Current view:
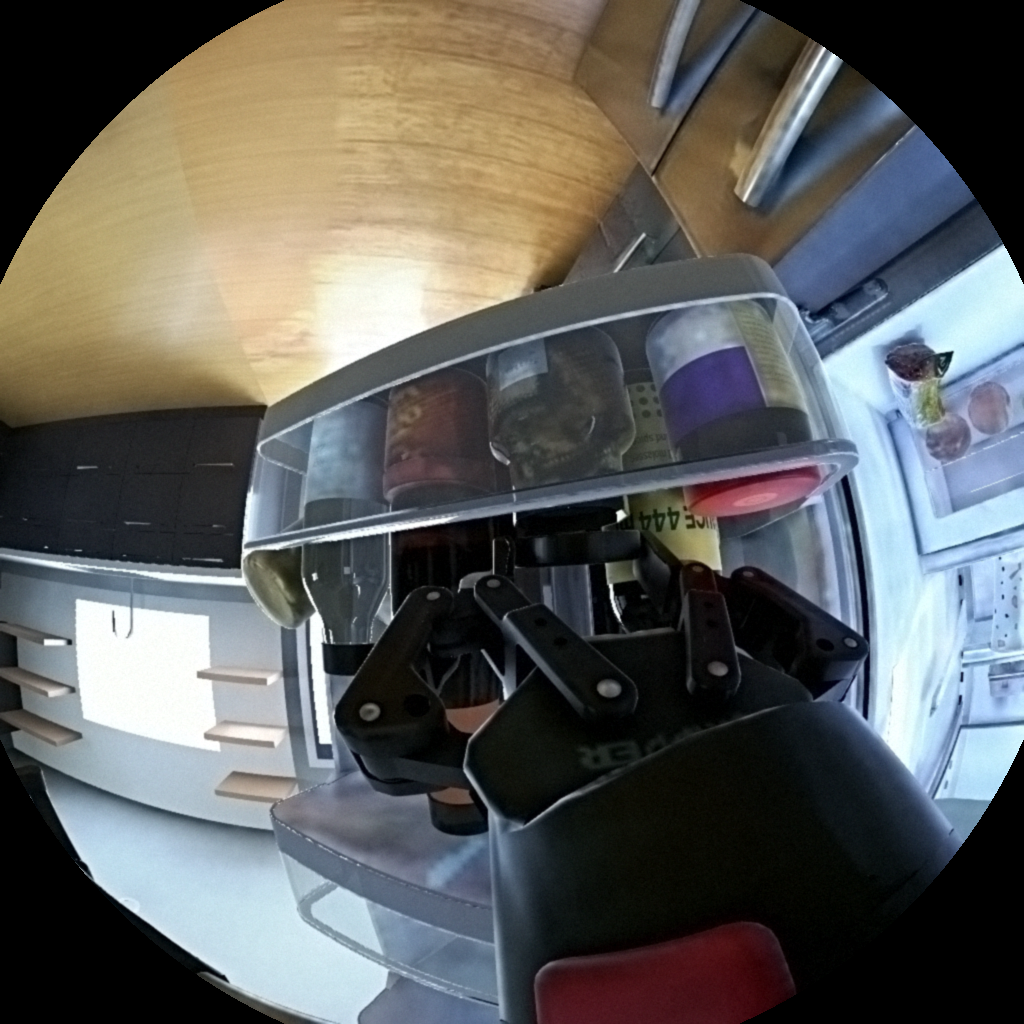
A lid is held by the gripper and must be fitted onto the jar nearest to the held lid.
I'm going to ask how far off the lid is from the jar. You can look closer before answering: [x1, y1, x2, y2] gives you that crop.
[490, 430, 710, 650]
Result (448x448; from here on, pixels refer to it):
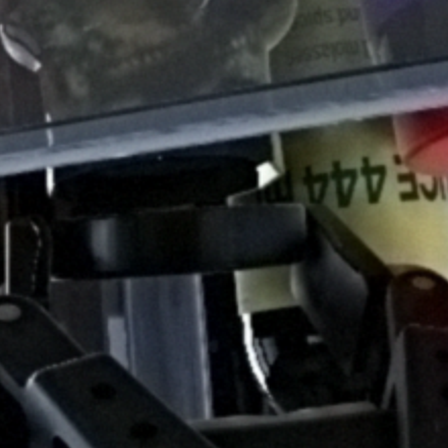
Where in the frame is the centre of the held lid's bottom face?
[168, 216]
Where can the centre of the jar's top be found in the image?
[166, 187]
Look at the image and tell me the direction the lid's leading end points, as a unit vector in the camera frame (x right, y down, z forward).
[-0.06, -0.99, 0.11]
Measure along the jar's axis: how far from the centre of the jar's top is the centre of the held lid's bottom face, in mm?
7 mm
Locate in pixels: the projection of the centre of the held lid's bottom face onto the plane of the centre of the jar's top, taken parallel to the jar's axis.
[165, 185]
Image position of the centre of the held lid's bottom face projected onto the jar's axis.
[168, 217]
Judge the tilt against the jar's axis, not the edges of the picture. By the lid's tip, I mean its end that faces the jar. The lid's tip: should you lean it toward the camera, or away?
away
